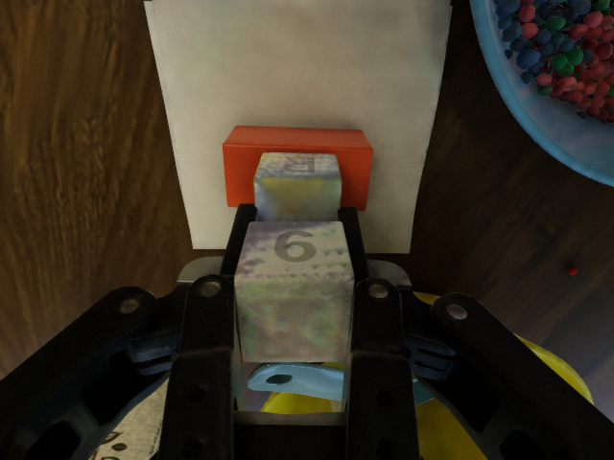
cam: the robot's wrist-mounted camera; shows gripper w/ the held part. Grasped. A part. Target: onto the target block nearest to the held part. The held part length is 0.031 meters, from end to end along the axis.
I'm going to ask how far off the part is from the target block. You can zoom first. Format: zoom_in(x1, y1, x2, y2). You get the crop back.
zoom_in(190, 150, 400, 360)
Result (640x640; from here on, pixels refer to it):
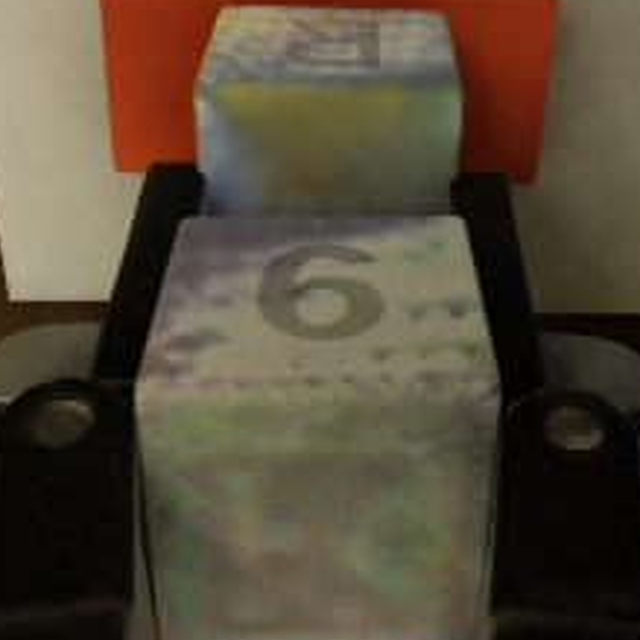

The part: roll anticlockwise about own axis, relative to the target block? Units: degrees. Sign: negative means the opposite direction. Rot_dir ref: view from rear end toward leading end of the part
0.7

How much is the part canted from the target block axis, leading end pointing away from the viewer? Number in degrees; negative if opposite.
0.4

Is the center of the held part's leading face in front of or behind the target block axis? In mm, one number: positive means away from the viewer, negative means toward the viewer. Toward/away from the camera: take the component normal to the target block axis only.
9.4

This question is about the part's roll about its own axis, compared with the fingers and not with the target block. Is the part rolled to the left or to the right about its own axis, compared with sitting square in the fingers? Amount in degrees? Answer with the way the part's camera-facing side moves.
0.7° left
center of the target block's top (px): (327, 208)
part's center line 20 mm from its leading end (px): (320, 451)
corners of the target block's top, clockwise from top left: (191, 84), (465, 90), (447, 318), (202, 314)
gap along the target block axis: 11.5 mm
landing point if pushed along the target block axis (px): (324, 278)
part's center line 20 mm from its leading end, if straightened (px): (318, 452)
